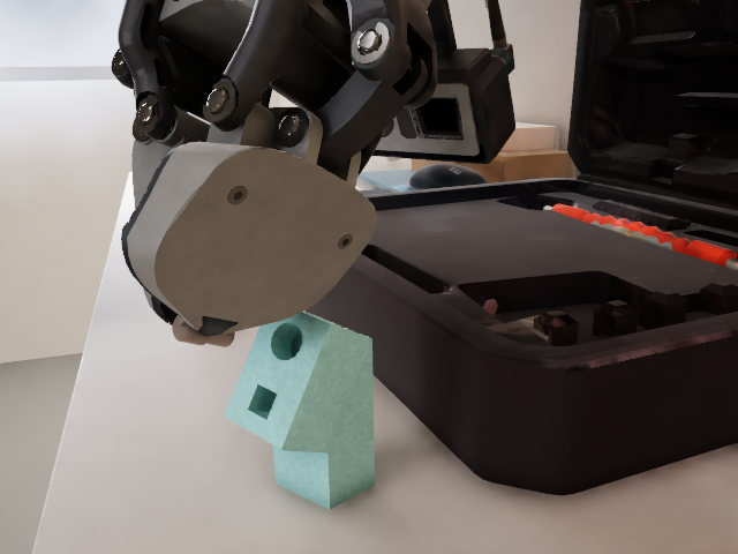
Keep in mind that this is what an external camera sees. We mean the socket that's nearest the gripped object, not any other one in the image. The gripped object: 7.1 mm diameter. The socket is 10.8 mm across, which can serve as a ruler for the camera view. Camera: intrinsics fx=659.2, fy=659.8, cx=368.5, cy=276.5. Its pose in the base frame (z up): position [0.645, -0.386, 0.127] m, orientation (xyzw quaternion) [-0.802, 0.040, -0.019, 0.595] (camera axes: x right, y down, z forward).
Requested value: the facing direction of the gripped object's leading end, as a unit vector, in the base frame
[0.56, 0.68, -0.47]

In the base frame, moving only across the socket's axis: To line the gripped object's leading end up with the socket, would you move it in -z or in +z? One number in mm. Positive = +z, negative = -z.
2.5

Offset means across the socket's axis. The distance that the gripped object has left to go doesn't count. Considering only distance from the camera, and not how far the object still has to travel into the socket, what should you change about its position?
Move it closer to the camera

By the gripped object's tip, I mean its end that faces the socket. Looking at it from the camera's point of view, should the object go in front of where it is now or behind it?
front

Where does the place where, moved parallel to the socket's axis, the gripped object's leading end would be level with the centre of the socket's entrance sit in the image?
(278, 350)

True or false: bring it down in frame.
False

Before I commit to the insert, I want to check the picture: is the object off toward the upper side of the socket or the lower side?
It's off toward the lower side in the picture.

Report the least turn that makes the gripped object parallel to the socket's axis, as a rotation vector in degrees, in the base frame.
[-1, 1, 1]

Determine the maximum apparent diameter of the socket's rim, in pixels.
39 px

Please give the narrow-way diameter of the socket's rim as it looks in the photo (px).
30 px

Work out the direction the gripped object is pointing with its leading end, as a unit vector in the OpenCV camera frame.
[0.51, 0.23, 0.83]

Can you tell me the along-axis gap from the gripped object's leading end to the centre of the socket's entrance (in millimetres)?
21.3 mm

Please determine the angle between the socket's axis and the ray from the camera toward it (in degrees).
38°

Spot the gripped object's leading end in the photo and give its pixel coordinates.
(228, 336)

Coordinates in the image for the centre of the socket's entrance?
(286, 341)
